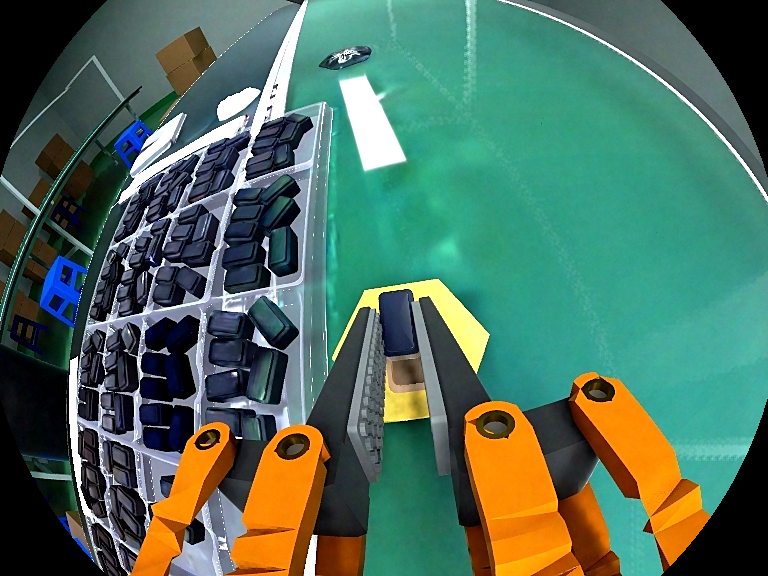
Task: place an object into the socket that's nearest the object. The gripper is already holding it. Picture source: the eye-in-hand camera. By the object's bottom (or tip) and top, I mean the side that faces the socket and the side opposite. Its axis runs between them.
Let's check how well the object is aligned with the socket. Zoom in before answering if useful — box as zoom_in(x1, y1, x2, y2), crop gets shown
zoom_in(320, 250, 490, 420)
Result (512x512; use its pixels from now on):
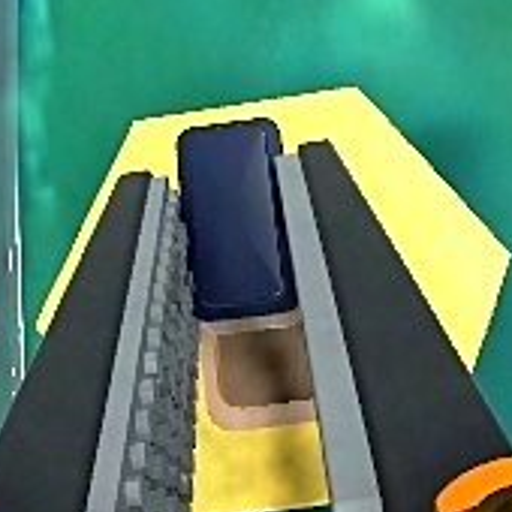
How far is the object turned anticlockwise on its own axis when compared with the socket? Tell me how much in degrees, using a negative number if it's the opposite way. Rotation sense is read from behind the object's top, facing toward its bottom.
-1
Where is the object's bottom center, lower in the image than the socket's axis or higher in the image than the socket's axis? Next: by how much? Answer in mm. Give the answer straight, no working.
higher, 8.2 mm
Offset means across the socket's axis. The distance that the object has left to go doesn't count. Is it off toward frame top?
Yes
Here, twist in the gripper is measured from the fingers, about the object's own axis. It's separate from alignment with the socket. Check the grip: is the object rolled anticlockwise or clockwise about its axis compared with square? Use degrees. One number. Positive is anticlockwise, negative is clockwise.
-2
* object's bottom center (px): (244, 237)
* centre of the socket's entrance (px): (272, 294)
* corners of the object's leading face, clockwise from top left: (186, 157), (283, 143), (306, 324), (202, 336)
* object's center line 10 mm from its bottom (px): (236, 218)
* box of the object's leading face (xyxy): [186, 143, 306, 336]
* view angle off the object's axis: 16 deg
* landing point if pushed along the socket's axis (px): (245, 240)
